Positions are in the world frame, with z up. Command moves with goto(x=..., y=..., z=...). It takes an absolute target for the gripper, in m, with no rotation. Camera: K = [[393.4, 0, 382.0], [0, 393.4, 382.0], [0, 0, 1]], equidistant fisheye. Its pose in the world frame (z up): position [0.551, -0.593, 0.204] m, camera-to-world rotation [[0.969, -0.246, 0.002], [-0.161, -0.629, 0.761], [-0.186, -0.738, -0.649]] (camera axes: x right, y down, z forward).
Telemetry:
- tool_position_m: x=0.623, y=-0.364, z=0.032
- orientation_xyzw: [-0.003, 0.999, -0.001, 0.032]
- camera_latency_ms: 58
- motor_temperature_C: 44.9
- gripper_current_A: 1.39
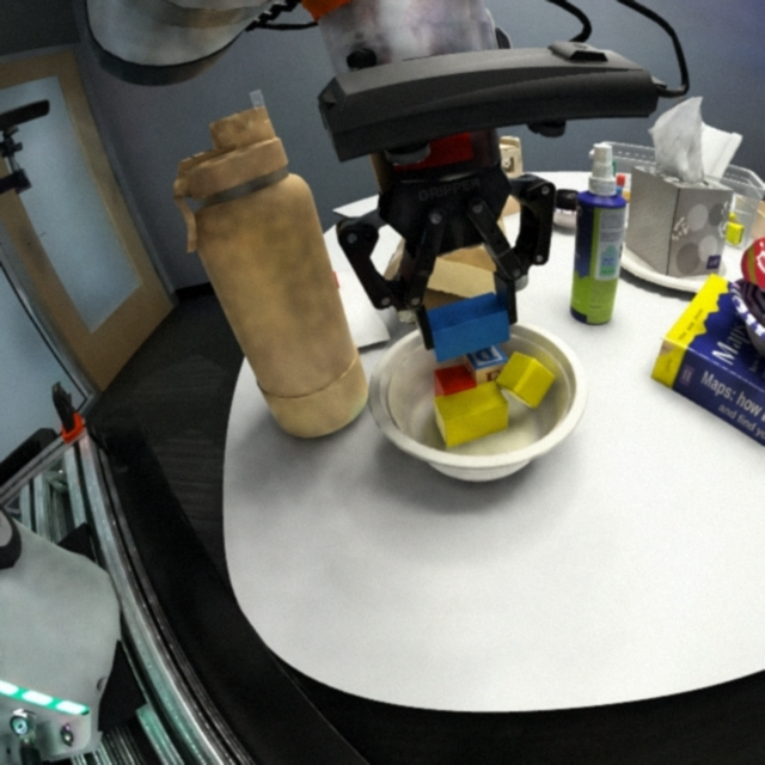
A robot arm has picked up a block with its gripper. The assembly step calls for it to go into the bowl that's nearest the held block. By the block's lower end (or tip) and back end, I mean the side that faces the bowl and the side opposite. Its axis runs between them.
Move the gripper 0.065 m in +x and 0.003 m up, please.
goto(x=0.688, y=-0.364, z=0.035)
